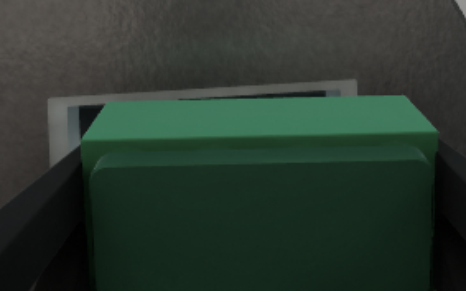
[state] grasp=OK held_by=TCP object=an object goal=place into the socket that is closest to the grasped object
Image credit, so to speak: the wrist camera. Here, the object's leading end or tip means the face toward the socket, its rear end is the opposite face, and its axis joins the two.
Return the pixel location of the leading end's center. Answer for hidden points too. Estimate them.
[257, 168]
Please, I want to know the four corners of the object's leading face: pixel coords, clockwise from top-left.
[106, 101], [405, 94], [402, 232], [113, 240]
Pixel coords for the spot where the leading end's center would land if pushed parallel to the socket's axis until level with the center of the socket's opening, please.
[246, 141]
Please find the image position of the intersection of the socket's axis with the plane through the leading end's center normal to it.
[215, 200]
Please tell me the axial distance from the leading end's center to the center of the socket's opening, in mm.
18
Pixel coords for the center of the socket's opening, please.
[210, 168]
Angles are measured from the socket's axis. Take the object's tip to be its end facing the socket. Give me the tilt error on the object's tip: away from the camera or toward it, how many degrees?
Toward the camera, 4°
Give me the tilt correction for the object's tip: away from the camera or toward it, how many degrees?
Away from the camera, 4°
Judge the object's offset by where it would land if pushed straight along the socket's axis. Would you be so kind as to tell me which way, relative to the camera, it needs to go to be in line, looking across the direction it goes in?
Away from the camera
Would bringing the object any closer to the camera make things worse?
Yes
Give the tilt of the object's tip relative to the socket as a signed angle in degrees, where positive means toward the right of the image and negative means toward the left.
+8°
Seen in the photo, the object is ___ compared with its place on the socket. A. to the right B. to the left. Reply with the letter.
A
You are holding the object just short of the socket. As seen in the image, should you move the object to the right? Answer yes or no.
No
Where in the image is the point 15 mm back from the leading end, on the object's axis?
[260, 206]
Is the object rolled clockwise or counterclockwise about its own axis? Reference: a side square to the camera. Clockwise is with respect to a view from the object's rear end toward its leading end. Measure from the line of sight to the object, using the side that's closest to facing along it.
clockwise
